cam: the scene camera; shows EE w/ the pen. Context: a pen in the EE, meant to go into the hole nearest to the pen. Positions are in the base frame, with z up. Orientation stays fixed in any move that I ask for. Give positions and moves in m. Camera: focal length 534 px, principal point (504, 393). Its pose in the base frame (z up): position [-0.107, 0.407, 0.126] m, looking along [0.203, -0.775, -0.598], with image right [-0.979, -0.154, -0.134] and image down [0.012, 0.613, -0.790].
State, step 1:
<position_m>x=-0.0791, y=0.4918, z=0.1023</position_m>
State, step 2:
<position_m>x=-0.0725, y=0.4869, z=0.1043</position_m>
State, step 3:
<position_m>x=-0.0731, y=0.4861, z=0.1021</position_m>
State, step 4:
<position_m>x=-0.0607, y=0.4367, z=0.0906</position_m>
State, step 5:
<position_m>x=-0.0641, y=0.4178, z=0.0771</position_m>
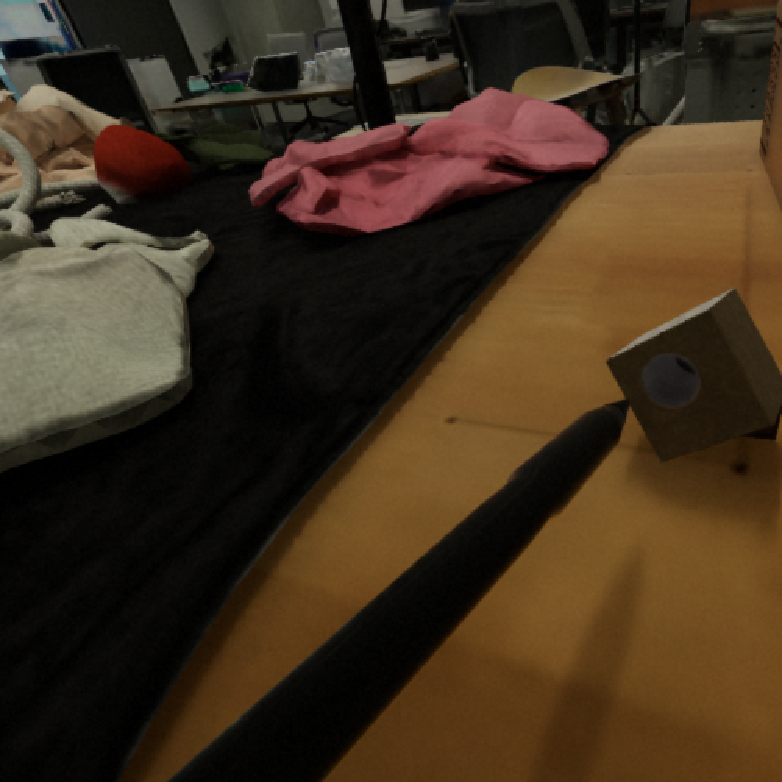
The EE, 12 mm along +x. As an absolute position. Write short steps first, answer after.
Now at x=-0.0641, y=0.4178, z=0.0771
Move by x=0.0120, y=0.0000, z=0.0000
x: -0.0641 + 0.0120 = -0.0521
y: 0.4178 + 0.0000 = 0.4178
z: 0.0771 + 0.0000 = 0.0771
Answer: x=-0.0521, y=0.4178, z=0.0771

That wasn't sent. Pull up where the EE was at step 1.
x=-0.0791, y=0.4918, z=0.1023
